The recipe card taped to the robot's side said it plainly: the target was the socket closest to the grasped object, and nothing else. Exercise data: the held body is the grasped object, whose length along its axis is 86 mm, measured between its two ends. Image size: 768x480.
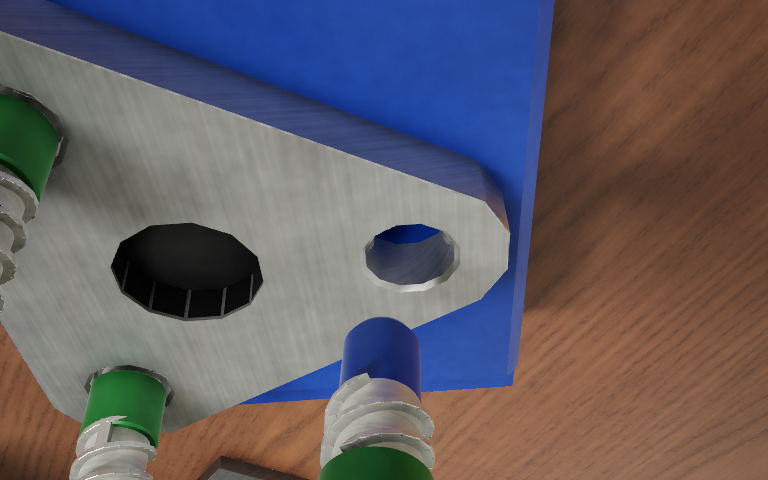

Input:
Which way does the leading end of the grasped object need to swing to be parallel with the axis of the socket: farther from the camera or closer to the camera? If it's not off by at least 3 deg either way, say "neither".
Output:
closer
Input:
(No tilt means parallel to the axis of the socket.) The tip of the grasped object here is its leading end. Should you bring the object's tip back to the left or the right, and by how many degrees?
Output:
The left, 3°
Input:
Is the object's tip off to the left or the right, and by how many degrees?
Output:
The right, 3°
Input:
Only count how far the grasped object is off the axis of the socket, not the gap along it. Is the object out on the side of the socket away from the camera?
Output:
No
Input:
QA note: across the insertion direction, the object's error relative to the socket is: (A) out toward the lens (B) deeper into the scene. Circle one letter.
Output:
A
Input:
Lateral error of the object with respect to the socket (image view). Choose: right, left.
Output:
Left
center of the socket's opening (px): (410, 259)
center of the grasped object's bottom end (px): (382, 340)
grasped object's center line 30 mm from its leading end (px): (377, 447)
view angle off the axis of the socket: 48 deg
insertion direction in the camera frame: [-0.04, -0.72, 0.69]
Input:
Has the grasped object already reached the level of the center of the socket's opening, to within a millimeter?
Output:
no
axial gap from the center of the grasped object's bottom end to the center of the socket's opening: 26 mm
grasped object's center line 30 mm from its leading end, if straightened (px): (389, 471)
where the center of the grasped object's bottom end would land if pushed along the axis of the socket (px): (377, 248)
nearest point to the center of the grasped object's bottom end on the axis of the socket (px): (418, 350)
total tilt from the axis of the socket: 14 deg
